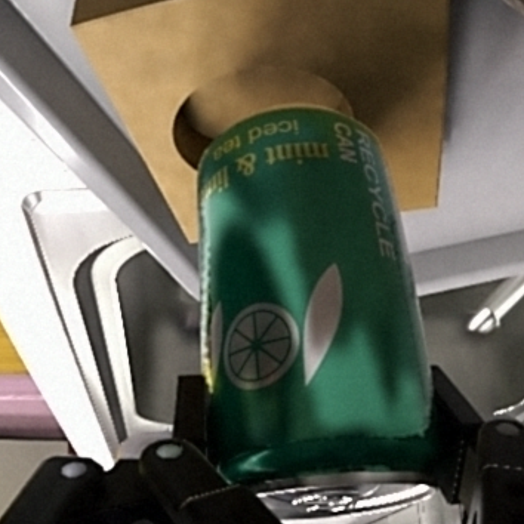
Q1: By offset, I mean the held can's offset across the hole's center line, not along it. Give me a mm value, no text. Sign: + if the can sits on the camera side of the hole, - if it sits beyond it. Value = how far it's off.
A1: 5
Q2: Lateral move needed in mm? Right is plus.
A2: -7 mm
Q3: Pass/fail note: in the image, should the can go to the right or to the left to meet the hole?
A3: To the left
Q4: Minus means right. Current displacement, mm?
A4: -7 mm
